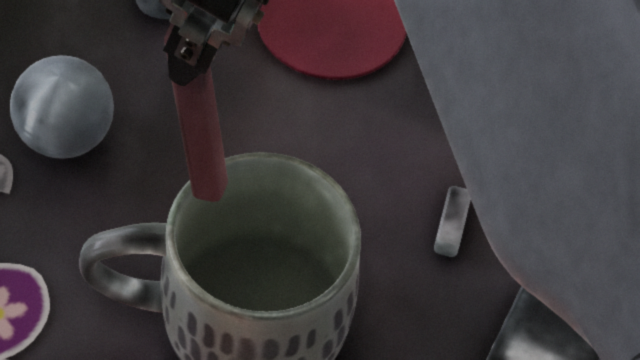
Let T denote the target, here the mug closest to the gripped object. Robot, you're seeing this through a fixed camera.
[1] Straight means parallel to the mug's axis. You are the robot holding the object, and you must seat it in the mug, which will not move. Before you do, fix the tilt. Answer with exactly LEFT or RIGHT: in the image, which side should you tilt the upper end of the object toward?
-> RIGHT
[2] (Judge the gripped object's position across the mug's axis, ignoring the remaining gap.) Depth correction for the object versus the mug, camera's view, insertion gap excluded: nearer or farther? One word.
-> nearer
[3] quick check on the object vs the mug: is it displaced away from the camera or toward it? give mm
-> away from the camera, 6.1 mm
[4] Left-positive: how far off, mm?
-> 27.4 mm
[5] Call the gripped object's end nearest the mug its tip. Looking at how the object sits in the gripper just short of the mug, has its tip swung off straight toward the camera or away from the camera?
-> Its tip has swung 2.5° toward the camera.
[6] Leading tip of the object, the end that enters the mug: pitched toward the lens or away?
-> Toward the lens
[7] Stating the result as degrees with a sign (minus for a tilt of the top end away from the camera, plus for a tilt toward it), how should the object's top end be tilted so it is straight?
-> +2.5°
